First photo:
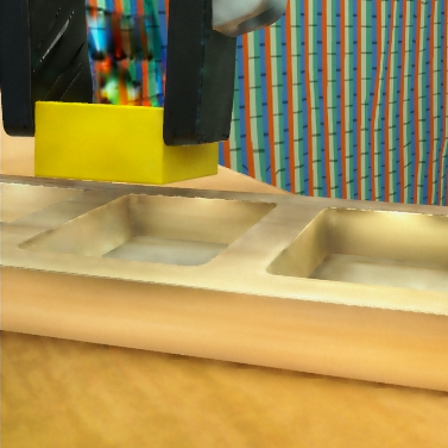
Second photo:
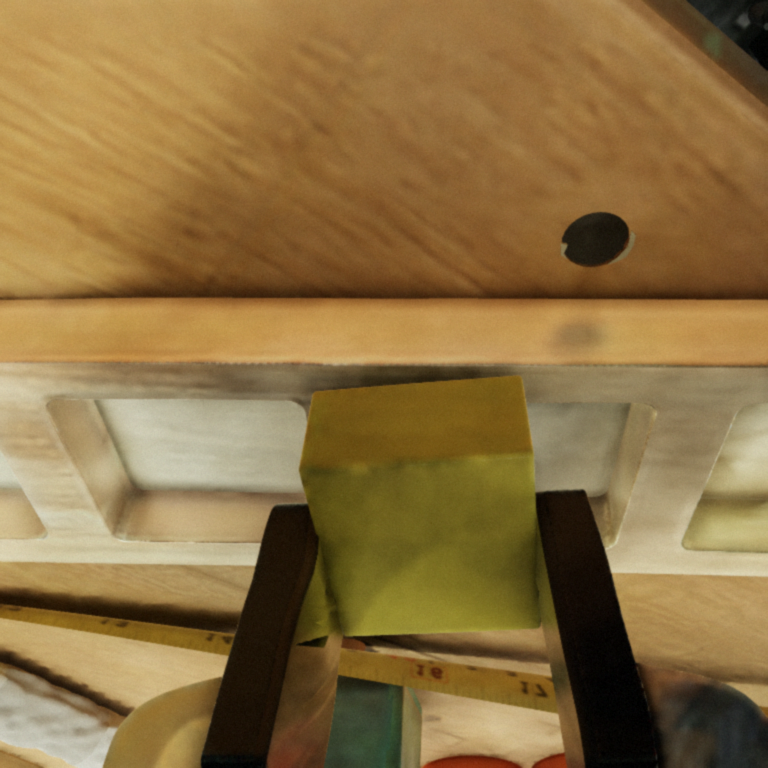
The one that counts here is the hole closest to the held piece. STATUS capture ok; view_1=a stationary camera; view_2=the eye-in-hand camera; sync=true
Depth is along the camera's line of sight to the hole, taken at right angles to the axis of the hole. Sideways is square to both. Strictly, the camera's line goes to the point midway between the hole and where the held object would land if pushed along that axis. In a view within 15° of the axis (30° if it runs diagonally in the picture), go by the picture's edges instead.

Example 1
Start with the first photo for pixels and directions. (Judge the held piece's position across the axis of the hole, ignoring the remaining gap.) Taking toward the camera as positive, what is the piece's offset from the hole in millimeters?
-16.4 mm
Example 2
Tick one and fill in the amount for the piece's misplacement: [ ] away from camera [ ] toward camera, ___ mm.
Away from camera, 16.4 mm
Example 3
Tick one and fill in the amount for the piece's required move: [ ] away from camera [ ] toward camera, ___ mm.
Toward camera, 16.4 mm
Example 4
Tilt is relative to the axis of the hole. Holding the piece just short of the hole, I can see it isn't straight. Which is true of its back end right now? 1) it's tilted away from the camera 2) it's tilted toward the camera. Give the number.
1
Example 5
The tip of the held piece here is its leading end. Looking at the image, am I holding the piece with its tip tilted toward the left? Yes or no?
Yes
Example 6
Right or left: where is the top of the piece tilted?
right
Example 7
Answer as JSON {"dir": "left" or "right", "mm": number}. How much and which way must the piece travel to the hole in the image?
{"dir": "right", "mm": 4.4}
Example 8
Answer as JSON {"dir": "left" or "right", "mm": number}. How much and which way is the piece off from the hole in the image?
{"dir": "left", "mm": 4.4}
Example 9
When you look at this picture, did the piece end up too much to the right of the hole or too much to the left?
left
